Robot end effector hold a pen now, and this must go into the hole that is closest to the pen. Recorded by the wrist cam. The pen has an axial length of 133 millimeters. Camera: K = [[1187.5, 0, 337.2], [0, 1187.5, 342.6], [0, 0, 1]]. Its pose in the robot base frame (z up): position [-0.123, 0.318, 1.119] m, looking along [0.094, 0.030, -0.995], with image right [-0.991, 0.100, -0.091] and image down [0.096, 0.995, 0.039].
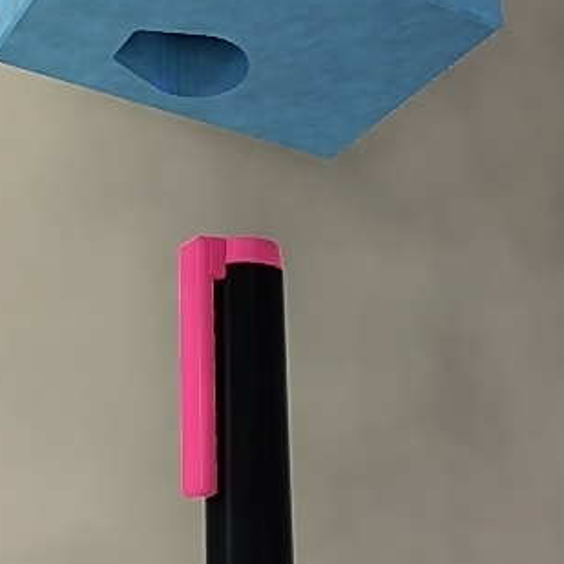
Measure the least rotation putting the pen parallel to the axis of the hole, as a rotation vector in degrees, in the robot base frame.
[10, -1, 2]
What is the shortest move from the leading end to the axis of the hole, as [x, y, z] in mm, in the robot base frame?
[5.8, -0.7, 1.6]
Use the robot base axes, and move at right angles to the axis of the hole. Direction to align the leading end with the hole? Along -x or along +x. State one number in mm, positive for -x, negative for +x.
-5.8
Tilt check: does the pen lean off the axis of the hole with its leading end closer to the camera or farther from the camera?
closer
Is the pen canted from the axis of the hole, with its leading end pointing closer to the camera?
yes
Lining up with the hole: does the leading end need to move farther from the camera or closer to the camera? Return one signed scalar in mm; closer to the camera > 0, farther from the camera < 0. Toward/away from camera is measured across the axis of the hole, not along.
+0.4
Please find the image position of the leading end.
(232, 245)
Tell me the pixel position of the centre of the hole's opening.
(184, 63)
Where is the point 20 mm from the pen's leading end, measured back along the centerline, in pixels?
(235, 393)
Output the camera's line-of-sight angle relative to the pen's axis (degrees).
75
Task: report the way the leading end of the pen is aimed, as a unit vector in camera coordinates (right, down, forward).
[-0.04, -0.98, 0.18]
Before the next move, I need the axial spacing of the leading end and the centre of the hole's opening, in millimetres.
28.1
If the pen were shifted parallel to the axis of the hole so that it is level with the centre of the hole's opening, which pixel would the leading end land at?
(227, 65)
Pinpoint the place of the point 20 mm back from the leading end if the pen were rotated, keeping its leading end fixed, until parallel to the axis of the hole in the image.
(236, 387)
